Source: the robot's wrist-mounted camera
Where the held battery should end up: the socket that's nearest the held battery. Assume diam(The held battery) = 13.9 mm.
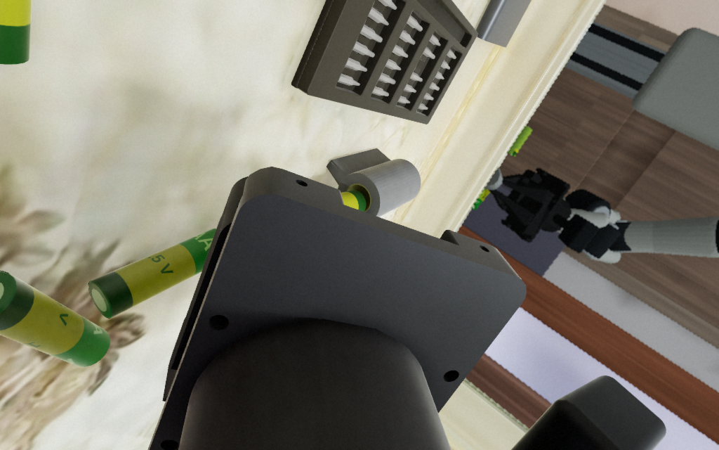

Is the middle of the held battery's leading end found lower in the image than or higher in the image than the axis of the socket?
lower
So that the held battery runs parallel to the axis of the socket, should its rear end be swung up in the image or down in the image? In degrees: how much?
5 deg down
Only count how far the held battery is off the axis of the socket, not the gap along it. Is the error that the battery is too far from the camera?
Yes
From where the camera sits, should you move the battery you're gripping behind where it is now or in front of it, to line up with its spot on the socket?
In front
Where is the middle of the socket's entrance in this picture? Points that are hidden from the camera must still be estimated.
(357, 198)
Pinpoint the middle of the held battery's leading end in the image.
(355, 203)
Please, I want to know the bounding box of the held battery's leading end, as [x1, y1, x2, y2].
[344, 189, 366, 216]
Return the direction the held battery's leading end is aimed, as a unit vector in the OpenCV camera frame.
[0.54, -0.19, 0.82]
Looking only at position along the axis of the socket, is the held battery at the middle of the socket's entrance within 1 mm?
yes
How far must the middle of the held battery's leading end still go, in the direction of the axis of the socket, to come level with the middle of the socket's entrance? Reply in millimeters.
0.9 mm
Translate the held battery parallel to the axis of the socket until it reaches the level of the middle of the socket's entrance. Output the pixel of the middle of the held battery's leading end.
(356, 202)
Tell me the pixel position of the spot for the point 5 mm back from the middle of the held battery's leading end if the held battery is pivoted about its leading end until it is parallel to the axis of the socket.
(349, 205)
